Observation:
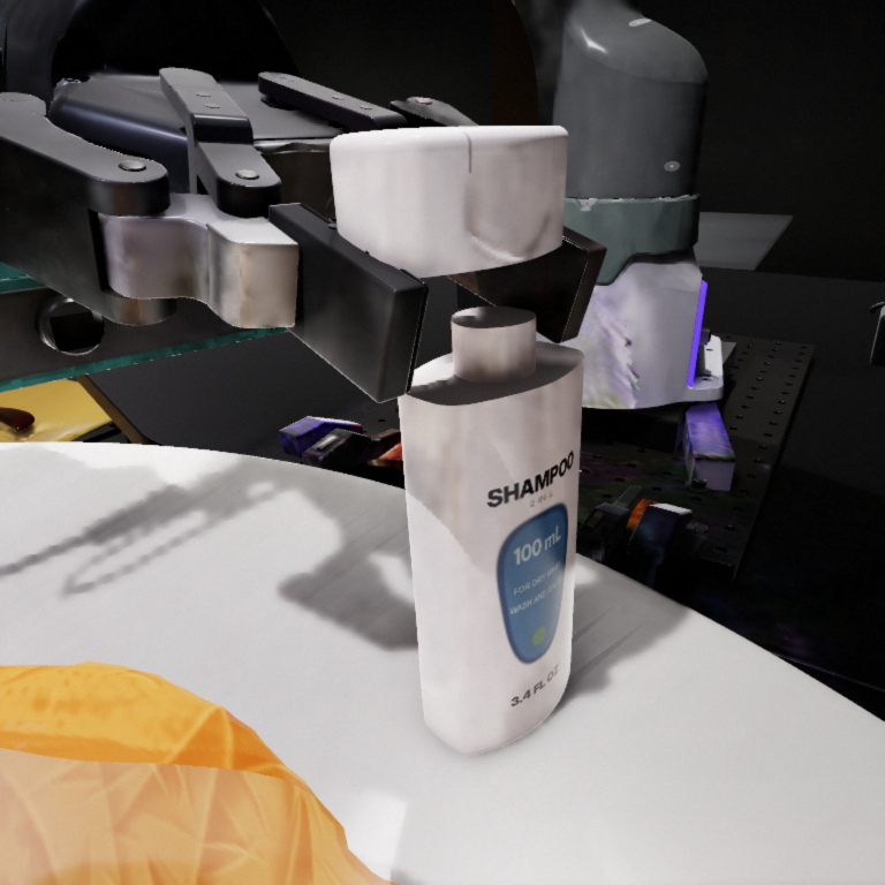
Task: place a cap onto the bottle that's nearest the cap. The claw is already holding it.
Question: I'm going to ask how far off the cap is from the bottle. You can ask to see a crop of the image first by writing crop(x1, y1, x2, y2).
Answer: crop(320, 100, 650, 430)
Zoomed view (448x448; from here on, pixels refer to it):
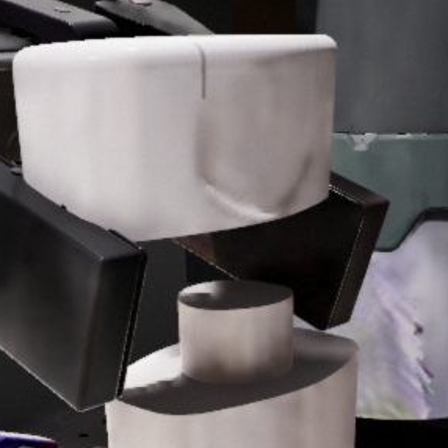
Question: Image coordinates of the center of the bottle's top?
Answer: [235, 293]
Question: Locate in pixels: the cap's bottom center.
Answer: [185, 208]
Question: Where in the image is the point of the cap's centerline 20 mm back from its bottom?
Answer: [183, 50]
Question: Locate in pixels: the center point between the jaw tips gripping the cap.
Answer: [258, 305]
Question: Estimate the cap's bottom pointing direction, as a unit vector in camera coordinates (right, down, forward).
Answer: [0.02, 0.89, 0.45]
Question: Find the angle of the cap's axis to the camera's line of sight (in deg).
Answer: 79°
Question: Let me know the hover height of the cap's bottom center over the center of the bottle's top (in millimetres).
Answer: 14.7 mm
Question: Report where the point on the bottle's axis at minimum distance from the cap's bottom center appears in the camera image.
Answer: [233, 195]
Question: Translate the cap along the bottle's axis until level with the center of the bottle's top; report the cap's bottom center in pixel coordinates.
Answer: [190, 311]
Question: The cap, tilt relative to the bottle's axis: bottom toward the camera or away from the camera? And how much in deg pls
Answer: away, 2°
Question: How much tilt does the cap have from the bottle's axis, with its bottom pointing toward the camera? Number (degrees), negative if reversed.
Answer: -2
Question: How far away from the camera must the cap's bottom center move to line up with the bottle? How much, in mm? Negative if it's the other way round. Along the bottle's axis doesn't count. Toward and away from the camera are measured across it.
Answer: 9.6
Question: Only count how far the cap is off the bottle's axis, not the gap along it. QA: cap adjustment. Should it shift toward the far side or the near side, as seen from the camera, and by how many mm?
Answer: Far side, 9.6 mm
